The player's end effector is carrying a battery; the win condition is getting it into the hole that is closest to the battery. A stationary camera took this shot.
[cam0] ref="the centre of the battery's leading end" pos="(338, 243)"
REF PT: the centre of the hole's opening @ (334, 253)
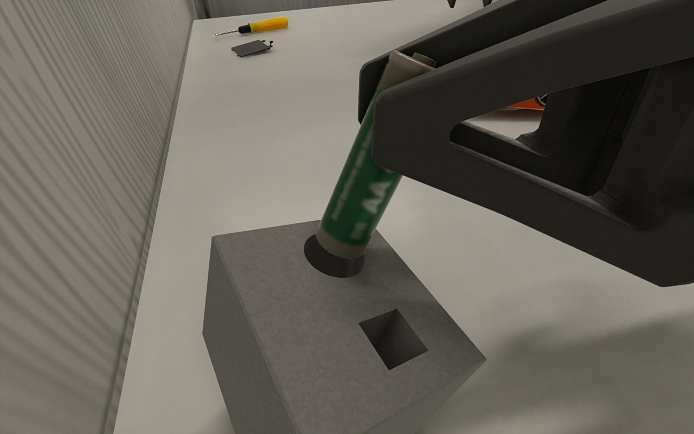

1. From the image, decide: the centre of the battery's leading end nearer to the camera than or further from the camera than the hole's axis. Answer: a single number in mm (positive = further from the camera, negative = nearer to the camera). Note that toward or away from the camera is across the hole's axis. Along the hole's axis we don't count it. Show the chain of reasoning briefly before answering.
Leading end at (338, 243), hole at (334, 253)
Gap along the axis ≈ 3.7 mm
Pushed straight in, it lands at (335, 253)
Its miss has a component of 0.3 px further from the camera
Scale that way ≈ 2.39 px/mm
Offset = 0.3 / 2.39 = 0.1 mm
=> 0.1
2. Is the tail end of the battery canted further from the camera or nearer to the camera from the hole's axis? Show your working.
If it were straight, the battery would be seen about 50° from end-on
It's seen about 59° from end-on
Its tail end leans 59 - 50 = 9° further from the camera, so its leading end points nearer to the camera
=> Further
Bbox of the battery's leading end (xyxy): [314, 228, 362, 261]
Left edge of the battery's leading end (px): (315, 233)
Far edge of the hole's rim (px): (341, 235)
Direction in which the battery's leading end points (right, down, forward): [-0.37, 0.81, 0.44]
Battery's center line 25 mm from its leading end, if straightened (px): (369, 166)
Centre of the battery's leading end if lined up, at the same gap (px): (338, 244)
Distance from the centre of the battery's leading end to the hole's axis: 0.2 mm
